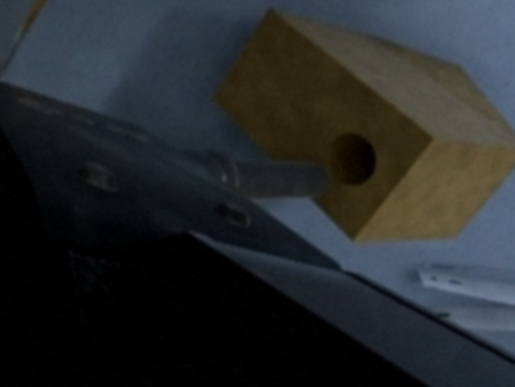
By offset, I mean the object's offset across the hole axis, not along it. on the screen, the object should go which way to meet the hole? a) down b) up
b
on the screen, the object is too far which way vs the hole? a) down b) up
a
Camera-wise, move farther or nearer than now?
Farther
